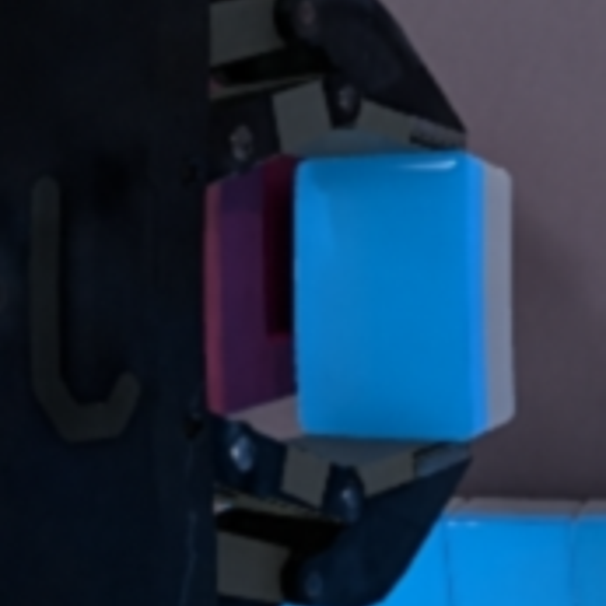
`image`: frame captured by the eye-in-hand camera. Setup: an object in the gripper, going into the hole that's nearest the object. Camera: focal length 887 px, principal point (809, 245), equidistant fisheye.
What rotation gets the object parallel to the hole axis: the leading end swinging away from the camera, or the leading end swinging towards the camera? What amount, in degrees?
towards, 3°
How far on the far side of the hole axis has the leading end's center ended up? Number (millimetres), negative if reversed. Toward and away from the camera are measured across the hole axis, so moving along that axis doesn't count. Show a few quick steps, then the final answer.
Leading end at (325, 296), hole at (296, 210)
Gap along the axis ≈ 9.3 mm
Pushed straight in, it lands at (286, 296)
Its miss has a component of 11.4 px towards the camera
Scale that way ≈ 2.2 px/mm
Offset = 11.4 / 2.2 = 5.2 mm
=> -5.2
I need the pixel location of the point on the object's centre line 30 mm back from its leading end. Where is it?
(460, 296)
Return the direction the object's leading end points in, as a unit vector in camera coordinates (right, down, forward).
[-1.00, 0.02, -0.03]
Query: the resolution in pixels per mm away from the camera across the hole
2.2
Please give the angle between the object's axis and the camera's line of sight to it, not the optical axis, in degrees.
61°
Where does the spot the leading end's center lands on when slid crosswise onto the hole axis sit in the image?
(334, 209)
